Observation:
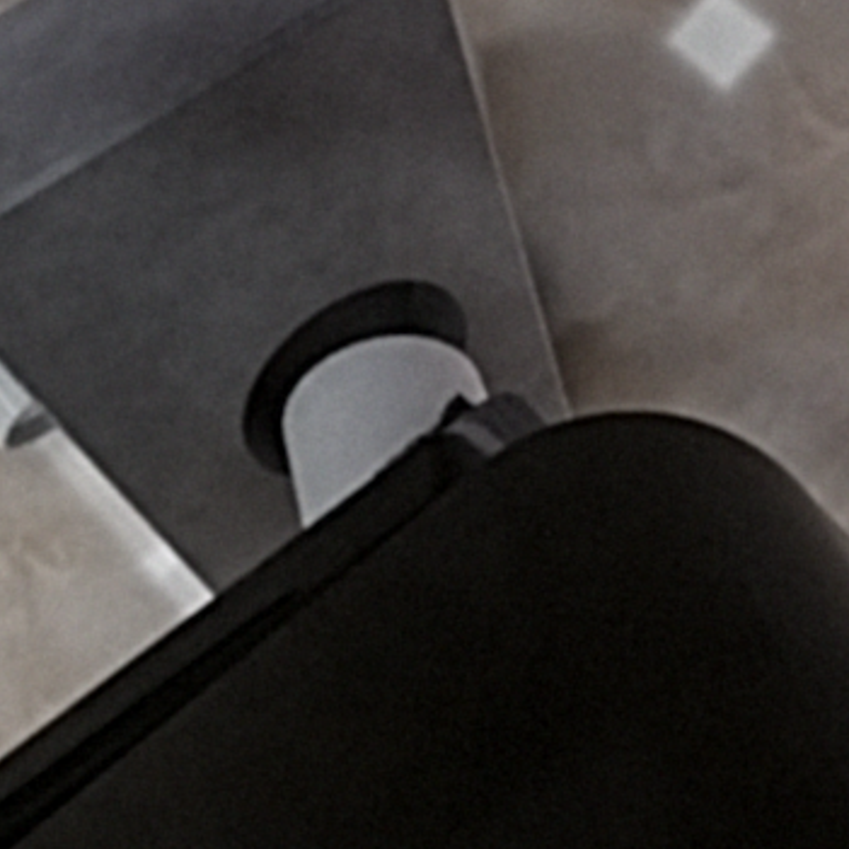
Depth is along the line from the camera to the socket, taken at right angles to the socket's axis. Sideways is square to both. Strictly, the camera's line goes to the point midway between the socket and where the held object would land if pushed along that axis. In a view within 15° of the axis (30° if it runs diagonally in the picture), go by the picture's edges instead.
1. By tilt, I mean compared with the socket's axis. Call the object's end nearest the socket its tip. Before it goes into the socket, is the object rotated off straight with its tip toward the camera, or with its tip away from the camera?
It's rotated with its tip away from the camera.
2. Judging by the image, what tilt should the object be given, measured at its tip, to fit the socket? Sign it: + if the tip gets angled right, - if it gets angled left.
-15°
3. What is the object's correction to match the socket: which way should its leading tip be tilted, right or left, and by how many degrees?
Left, 15 degrees
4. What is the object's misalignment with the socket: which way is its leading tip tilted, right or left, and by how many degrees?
Right, 15 degrees
